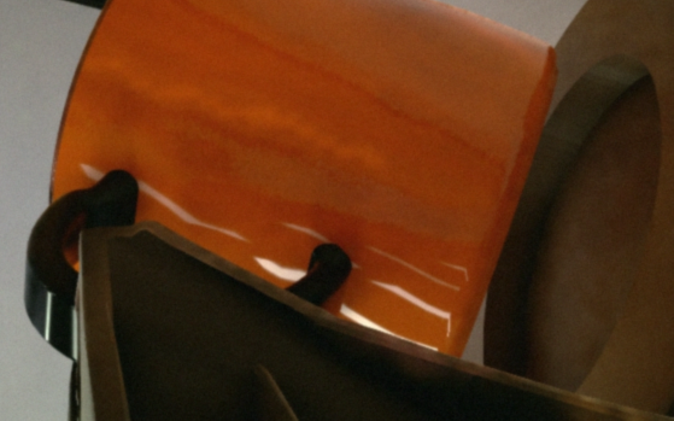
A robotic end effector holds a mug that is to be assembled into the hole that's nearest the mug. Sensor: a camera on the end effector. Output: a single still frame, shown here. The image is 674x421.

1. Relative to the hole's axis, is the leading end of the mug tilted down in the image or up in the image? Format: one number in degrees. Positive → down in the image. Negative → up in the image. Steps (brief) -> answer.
Leading end at [501, 228]
50 mm back along its center line: [291, 156]
If it were straight, that would be at [284, 163]
The difference has a component of 8.9 px up in the image
At about 4.45 px/mm, that's 8.9 / 4.45 = 2.0 mm
Its back end leans asin(2.0 / 50) = 2° that way, so its leading end points down in the image
Answer: 2
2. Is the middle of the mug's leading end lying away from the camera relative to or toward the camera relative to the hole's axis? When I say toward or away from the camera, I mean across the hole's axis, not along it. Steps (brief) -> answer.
Leading end at [501, 228], hole at [557, 238]
Gap along the axis ≈ 14.4 mm
Pushed straight in, it lands at [562, 247]
Its miss has a component of 7.6 px toward the camera
Scale that way ≈ 1.61 px/mm
Offset = 7.6 / 1.61 = 4.7 mm
Answer: Toward
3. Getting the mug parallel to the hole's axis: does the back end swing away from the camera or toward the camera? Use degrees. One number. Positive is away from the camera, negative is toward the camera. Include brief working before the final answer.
If it were straight, the mug would be seen about 73° from end-on
It's seen about 88° from end-on
Its back end leans 88 - 73 = 15° away from the camera, so its leading end points toward the camera
Answer: -15
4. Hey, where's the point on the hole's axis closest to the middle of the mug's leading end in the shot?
[497, 220]
